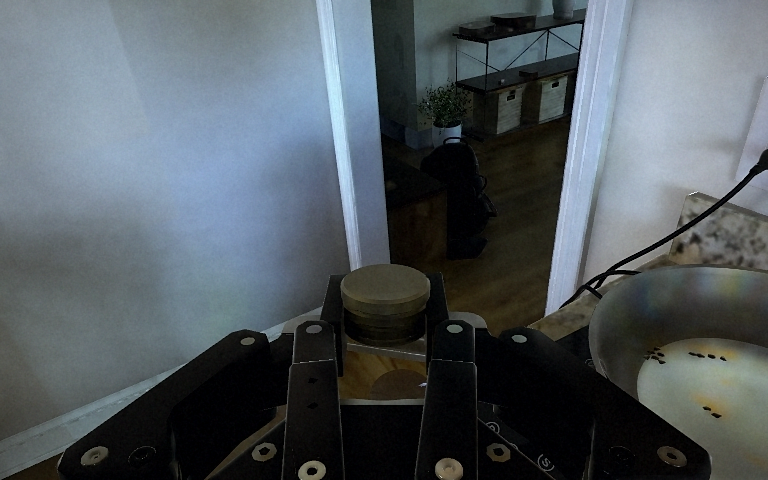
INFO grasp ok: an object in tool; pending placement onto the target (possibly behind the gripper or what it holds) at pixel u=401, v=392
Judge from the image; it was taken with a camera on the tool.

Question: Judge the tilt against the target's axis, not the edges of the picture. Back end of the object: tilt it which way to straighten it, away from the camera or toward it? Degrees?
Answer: Toward the camera, 11°
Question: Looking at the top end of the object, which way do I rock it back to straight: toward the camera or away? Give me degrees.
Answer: Toward the camera, 11°
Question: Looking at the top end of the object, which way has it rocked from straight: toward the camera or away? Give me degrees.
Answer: Away from the camera, 11°
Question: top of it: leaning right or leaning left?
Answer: right
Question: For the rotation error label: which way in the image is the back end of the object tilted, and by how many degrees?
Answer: Right, 4°
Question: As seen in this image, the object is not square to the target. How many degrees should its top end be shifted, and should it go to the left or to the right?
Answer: 4 degrees, to the left
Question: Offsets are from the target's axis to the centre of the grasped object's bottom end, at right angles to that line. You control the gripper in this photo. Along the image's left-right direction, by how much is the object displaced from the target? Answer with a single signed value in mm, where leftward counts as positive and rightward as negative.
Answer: +3.8 mm
